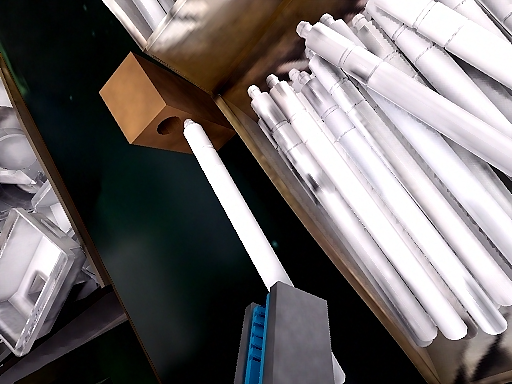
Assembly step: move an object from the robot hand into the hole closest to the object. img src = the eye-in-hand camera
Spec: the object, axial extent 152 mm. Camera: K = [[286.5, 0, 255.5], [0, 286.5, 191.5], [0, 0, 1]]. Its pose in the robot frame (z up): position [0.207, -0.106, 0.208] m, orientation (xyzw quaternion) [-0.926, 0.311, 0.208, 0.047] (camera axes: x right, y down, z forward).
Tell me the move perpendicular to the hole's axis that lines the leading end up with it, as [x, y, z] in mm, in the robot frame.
[-7.2, 0.0, 9.2]
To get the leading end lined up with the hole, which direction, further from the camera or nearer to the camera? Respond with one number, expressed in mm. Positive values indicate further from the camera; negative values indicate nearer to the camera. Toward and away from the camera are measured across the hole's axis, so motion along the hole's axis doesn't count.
-5
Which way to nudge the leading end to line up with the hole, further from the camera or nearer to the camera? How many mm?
5 mm nearer
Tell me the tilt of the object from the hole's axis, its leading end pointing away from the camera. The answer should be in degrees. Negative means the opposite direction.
16
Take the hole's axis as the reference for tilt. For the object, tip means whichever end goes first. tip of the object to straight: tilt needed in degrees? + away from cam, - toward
-16°
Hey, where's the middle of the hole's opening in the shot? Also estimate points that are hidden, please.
(169, 125)
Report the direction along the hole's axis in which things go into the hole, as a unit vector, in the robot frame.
[0.00, 1.00, 0.00]
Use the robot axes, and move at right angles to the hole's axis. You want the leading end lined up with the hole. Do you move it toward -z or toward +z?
+z
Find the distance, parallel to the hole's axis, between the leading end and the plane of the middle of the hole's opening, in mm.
2 mm
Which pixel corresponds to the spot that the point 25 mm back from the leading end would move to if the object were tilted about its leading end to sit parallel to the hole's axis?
(209, 153)
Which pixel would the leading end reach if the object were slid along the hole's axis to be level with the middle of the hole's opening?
(186, 120)
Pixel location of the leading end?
(188, 122)
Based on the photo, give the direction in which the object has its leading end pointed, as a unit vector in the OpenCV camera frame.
[-0.46, -0.74, 0.48]
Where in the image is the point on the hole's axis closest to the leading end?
(170, 128)
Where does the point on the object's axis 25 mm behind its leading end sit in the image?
(203, 149)
